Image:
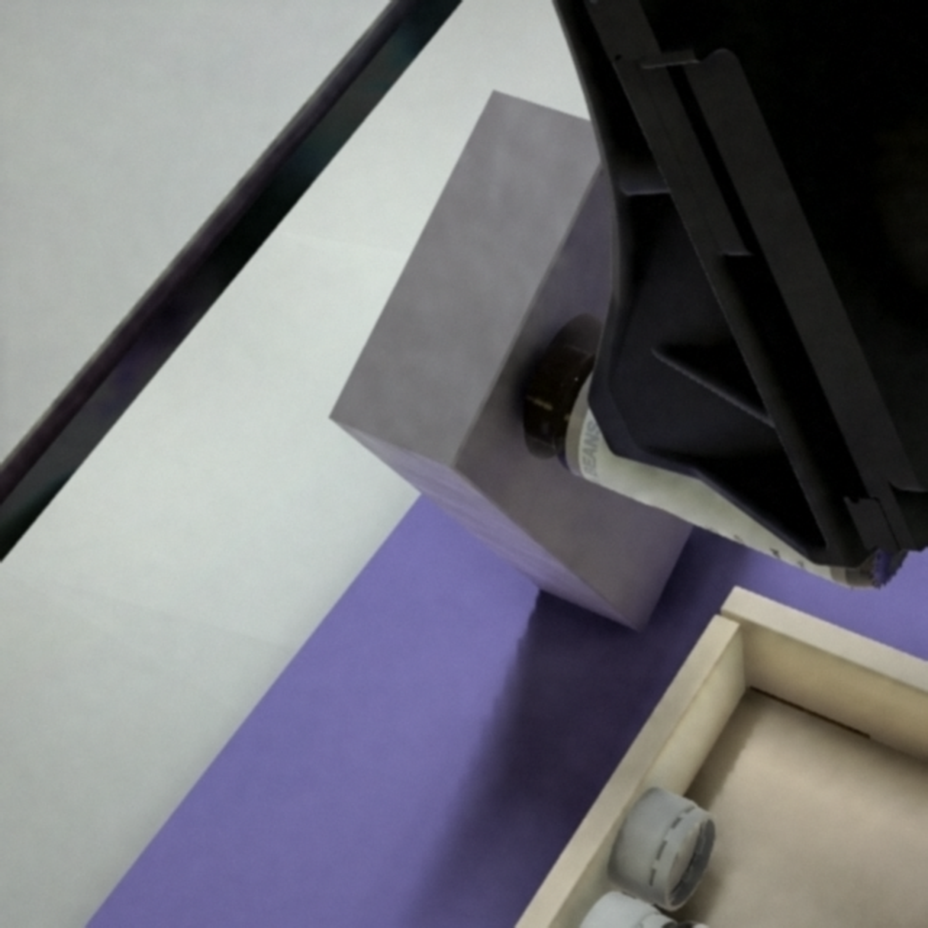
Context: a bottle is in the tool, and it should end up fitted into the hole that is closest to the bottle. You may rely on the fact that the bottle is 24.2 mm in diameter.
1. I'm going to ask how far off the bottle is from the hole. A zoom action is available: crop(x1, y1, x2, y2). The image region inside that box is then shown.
crop(410, 190, 730, 510)
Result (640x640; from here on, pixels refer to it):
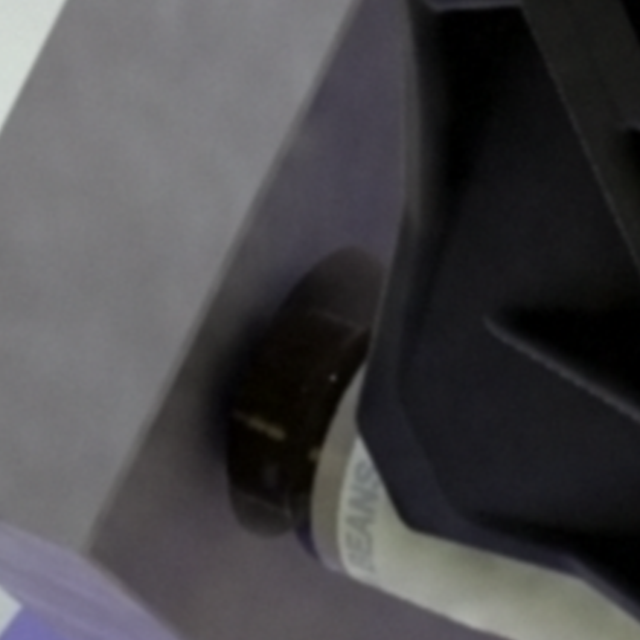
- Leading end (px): (281, 403)
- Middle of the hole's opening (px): (312, 393)
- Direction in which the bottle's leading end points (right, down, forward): [-0.82, -0.35, 0.45]
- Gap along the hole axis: 2.9 mm
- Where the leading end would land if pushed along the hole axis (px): (254, 393)
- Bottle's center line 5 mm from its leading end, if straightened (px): (328, 421)

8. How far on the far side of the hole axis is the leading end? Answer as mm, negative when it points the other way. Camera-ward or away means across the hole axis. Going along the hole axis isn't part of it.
-11.4

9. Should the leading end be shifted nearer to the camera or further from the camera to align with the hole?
Further
